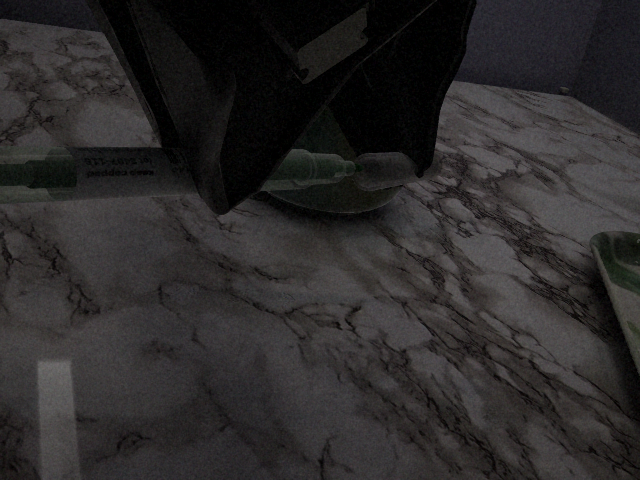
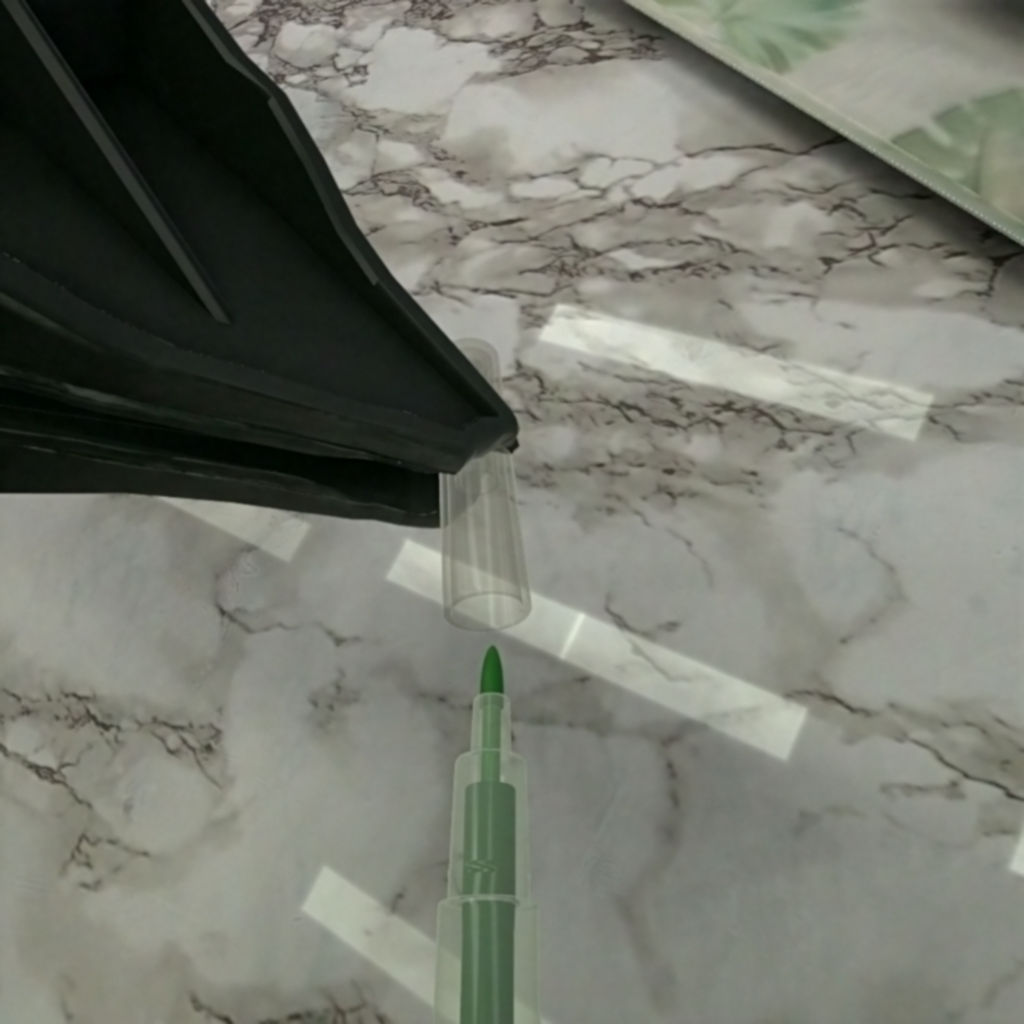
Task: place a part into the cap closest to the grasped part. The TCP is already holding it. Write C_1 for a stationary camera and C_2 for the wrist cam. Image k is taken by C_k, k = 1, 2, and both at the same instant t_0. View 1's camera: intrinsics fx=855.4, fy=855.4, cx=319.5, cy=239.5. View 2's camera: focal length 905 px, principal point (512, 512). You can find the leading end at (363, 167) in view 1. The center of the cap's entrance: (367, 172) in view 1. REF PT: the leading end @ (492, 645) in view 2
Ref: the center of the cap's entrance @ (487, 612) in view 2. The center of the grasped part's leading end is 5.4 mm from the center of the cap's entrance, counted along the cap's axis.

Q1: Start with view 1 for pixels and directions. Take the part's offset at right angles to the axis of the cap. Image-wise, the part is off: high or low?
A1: High

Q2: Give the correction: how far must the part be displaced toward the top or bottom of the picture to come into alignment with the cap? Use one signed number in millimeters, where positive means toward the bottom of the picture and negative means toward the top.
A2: +1.3 mm

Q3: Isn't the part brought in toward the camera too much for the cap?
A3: Yes

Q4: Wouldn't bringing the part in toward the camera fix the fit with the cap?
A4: No

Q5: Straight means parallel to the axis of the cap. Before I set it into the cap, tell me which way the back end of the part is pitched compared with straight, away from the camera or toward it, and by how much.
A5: Away from the camera by 4°

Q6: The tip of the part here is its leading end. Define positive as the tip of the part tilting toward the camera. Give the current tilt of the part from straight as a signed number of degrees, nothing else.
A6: 4

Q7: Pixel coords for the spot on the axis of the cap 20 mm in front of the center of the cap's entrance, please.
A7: (329, 177)

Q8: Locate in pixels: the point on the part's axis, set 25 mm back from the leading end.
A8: (306, 169)

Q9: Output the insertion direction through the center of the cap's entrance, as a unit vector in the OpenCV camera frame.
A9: [0.53, -0.13, 0.84]

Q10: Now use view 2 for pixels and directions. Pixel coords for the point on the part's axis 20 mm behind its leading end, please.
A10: (489, 828)

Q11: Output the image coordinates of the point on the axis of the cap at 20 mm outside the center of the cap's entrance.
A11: (501, 781)

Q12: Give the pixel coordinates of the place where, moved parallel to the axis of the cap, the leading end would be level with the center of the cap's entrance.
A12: (489, 603)

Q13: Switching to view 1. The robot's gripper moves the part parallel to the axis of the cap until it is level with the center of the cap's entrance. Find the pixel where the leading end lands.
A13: (372, 166)
